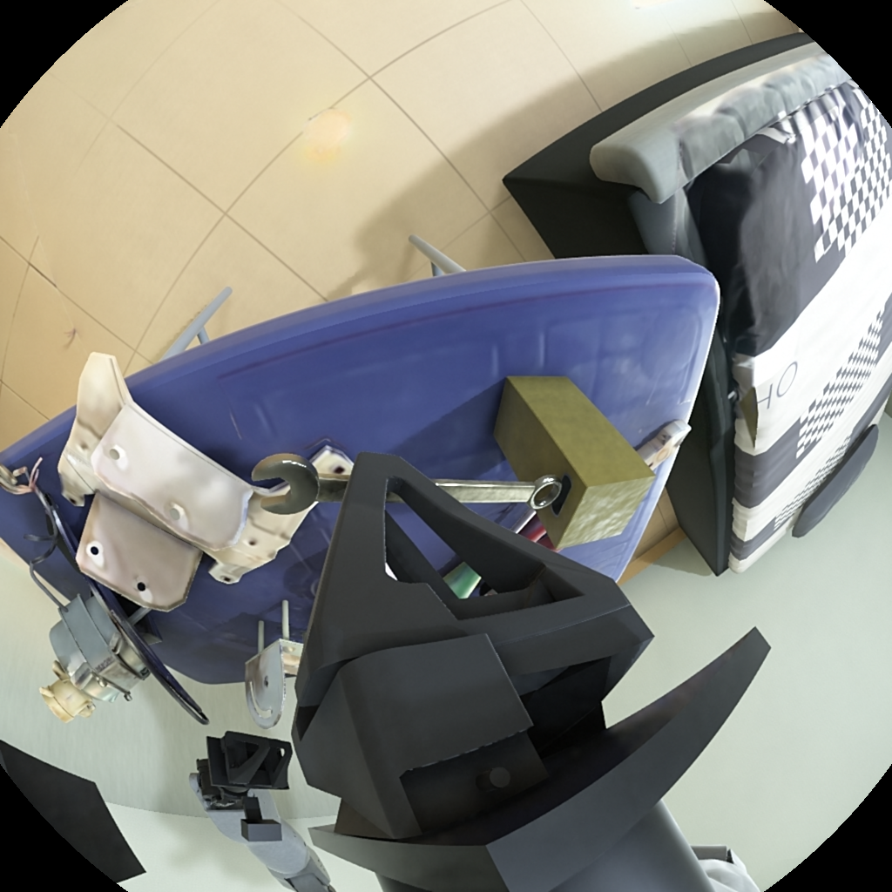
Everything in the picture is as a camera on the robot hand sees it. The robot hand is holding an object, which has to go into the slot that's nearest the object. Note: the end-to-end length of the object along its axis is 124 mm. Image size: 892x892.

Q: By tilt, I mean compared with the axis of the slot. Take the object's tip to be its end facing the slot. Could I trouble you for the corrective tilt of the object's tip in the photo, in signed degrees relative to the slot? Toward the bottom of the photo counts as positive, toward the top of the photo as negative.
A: -5°
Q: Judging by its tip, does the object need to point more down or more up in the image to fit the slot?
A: up
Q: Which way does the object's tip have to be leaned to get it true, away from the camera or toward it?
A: Toward
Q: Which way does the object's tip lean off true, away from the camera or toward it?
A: Away
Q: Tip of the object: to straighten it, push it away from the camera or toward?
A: Toward
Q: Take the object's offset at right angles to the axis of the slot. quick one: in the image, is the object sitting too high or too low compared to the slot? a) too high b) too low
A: a
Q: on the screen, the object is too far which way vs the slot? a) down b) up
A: b
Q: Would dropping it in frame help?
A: Yes
